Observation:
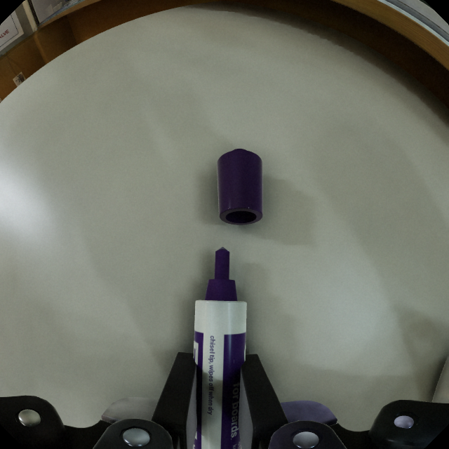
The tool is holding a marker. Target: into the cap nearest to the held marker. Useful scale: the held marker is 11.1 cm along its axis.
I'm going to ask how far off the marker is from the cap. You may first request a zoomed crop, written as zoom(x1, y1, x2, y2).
zoom(130, 170, 320, 360)
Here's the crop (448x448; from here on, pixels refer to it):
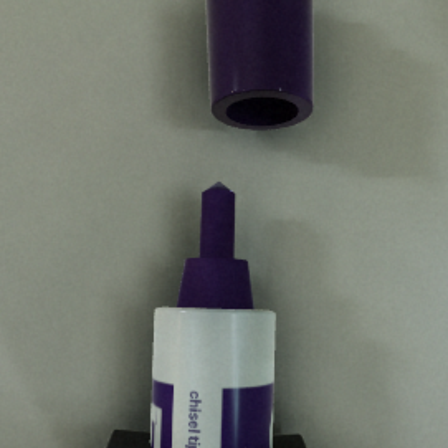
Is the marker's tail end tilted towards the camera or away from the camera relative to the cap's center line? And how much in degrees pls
Towards, 1 degree
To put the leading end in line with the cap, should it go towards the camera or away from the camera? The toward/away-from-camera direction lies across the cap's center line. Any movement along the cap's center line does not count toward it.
Towards
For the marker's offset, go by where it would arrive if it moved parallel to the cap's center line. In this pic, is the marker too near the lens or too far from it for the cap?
Too far
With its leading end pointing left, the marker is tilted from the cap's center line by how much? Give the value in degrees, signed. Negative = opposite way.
-1
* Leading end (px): (218, 181)
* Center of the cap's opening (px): (262, 112)
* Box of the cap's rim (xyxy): [225, 96, 299, 126]
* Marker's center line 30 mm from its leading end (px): (212, 386)
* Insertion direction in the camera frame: [0.01, -0.93, 0.36]
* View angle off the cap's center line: 67 degrees
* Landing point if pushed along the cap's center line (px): (220, 116)
